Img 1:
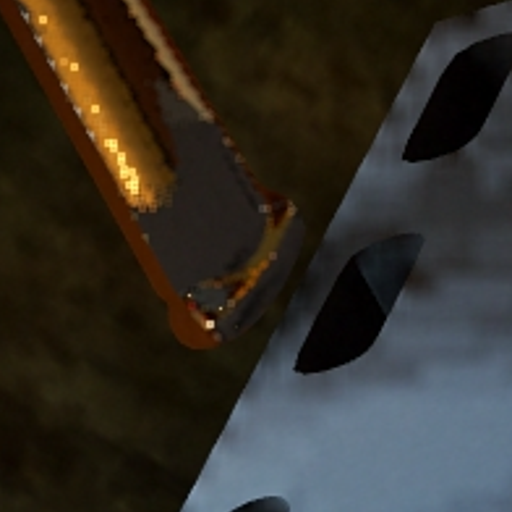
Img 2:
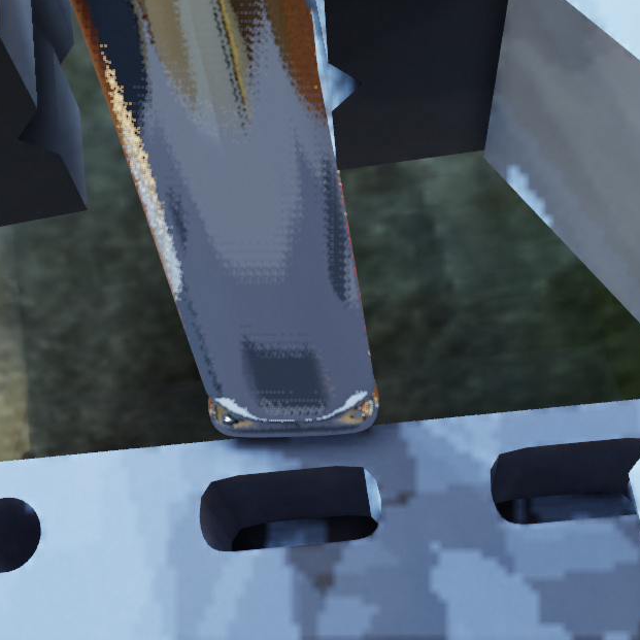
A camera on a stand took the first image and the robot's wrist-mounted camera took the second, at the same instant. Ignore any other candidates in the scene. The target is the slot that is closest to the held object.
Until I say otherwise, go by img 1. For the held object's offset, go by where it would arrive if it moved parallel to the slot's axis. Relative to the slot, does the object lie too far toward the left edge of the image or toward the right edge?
It lies too far toward the left edge.
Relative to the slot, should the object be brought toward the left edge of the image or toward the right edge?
It should be brought toward the right edge.
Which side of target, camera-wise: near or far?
Far.
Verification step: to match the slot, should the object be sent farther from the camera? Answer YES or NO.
NO
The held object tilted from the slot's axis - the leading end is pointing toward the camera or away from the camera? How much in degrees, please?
0.7° toward
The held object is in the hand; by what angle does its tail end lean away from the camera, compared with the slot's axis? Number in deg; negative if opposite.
+0.7
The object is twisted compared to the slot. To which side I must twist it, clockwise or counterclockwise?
Counterclockwise
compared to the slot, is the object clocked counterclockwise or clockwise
clockwise
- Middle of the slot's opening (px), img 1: (359, 302)
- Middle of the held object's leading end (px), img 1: (254, 303)
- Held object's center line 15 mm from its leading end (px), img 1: (183, 177)
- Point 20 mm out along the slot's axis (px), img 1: (263, 134)
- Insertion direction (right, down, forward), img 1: [0.44, 0.77, 0.45]
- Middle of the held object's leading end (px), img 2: (296, 410)
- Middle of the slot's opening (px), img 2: (289, 507)
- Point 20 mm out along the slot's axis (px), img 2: (272, 466)
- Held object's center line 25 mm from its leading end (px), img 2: (278, 341)
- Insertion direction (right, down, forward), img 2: [0.10, 0.42, 0.90]
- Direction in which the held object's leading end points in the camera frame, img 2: [0.09, 0.43, 0.90]
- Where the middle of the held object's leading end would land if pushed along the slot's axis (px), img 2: (297, 414)
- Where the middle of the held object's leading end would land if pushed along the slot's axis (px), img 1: (263, 318)
